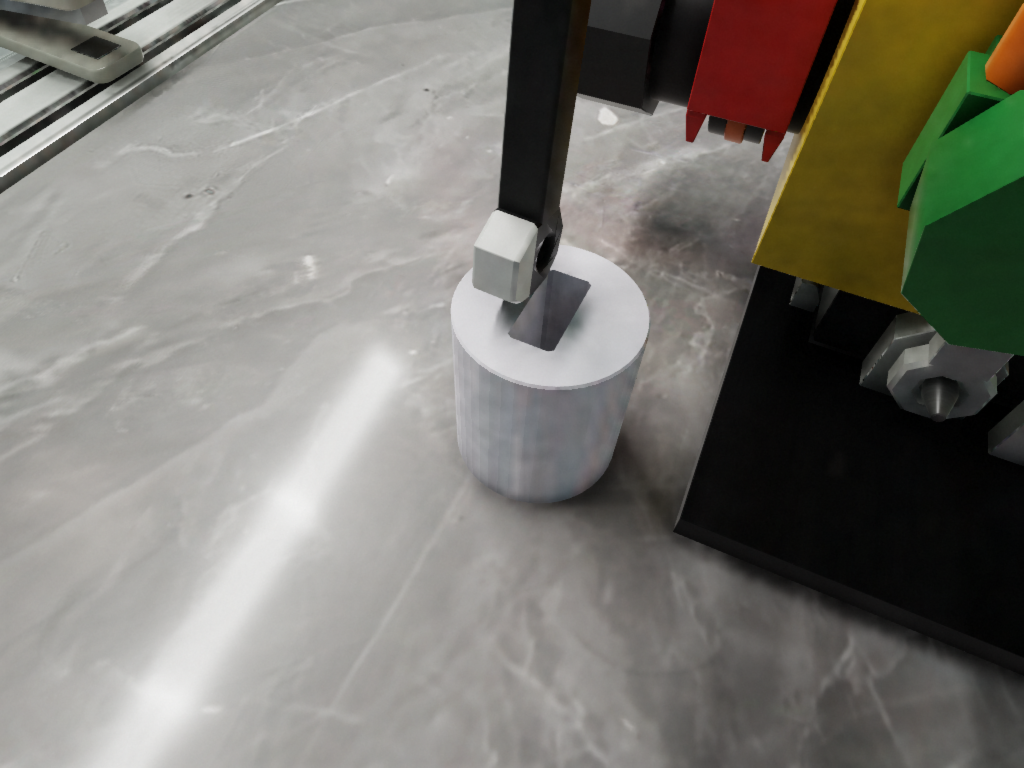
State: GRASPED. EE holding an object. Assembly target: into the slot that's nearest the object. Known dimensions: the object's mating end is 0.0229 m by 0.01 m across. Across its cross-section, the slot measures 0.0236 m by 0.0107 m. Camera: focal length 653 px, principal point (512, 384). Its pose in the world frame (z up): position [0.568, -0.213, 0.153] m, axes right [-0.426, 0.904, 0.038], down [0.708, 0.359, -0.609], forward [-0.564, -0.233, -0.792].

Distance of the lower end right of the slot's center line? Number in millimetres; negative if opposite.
-8.2

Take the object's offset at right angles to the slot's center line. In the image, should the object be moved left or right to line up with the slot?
Right

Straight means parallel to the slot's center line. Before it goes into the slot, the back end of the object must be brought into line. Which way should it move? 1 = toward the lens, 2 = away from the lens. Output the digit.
1

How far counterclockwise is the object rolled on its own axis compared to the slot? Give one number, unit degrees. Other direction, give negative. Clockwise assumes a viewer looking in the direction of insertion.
-3

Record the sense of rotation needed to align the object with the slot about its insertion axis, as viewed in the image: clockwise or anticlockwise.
anticlockwise

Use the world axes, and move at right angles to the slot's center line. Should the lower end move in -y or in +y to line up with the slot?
+y

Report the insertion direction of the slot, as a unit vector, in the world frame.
[0.00, 0.00, -1.00]

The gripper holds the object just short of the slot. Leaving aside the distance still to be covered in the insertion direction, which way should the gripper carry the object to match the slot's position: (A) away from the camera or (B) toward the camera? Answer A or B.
B

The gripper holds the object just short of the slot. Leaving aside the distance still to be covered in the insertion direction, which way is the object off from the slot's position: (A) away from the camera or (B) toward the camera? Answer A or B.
A

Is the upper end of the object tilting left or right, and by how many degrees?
Right, 2 degrees

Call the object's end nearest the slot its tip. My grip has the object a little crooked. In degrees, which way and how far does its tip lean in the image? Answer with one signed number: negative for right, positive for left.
2°

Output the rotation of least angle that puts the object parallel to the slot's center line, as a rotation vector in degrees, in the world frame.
[0, 6, 0]

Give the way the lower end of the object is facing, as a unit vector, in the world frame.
[0.10, 0.00, -0.99]

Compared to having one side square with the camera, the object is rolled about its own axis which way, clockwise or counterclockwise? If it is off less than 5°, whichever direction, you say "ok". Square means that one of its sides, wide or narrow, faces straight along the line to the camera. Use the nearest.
Clockwise

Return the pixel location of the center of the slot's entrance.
(551, 308)

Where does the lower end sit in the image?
(515, 283)

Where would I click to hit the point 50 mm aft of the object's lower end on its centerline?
(542, 40)

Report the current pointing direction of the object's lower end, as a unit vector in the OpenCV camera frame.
[-0.08, 0.68, 0.73]

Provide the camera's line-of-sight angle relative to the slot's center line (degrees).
44°

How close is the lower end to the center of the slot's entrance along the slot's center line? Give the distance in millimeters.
4.2 mm

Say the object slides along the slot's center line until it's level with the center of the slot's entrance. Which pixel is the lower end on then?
(515, 297)

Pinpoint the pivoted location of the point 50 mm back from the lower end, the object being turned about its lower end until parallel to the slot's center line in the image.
(529, 51)
